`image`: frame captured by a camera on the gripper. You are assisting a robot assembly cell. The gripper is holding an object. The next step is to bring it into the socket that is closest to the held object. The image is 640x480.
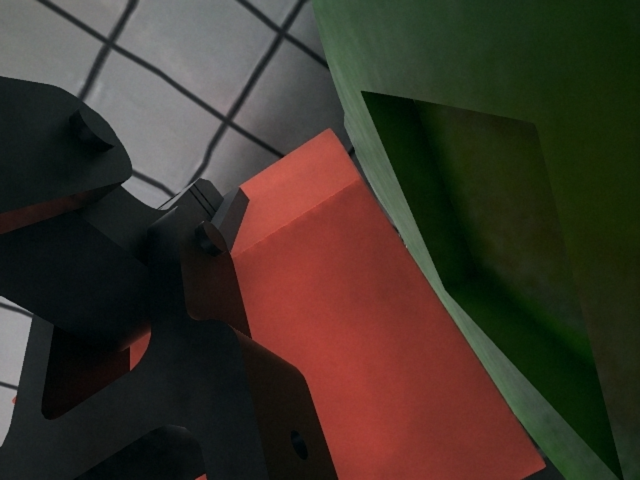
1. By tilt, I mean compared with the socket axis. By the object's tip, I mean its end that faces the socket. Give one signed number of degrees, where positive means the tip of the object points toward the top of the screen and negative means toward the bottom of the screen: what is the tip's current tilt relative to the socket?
3
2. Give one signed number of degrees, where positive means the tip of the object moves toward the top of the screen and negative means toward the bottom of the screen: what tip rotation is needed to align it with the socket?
-3
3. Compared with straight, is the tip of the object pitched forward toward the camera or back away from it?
The tip is pitched forward toward the camera.
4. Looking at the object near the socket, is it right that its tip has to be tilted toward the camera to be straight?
No
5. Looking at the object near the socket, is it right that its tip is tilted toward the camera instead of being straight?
Yes
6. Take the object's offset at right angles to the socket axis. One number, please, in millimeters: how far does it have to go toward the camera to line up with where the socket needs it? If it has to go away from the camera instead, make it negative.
+6.3 mm
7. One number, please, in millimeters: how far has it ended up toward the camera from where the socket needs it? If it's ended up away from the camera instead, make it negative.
-6.3 mm
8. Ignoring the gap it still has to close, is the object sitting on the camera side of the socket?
No
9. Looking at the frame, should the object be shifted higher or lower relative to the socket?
Lower
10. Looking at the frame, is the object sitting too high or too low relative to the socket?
Too high
